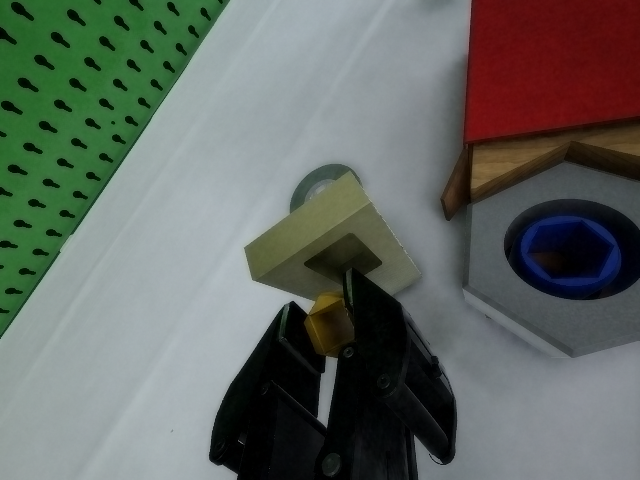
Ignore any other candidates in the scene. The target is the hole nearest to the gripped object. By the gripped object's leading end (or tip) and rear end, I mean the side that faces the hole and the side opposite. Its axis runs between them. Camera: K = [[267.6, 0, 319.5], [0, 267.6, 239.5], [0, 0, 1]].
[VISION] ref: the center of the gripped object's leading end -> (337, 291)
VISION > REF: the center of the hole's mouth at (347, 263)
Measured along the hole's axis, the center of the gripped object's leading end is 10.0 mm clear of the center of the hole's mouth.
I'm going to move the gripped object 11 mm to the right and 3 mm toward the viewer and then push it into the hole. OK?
Not yet. Swing the gripped object's rear end 15 degrees toward the viewer, pivoting on its leading end. Then make that move, and slide it straight in.
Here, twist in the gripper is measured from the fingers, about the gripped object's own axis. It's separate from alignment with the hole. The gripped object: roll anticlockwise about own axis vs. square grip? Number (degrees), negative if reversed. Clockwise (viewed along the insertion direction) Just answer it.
0
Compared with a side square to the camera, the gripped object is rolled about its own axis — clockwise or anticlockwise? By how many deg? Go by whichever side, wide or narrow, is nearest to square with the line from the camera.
19 degrees anticlockwise
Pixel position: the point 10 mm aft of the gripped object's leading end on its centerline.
(346, 309)
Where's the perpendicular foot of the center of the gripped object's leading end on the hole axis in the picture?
(355, 280)
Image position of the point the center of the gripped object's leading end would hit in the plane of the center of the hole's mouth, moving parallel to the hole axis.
(330, 274)
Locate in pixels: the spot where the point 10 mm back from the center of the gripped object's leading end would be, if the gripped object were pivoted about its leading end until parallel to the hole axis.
(345, 308)
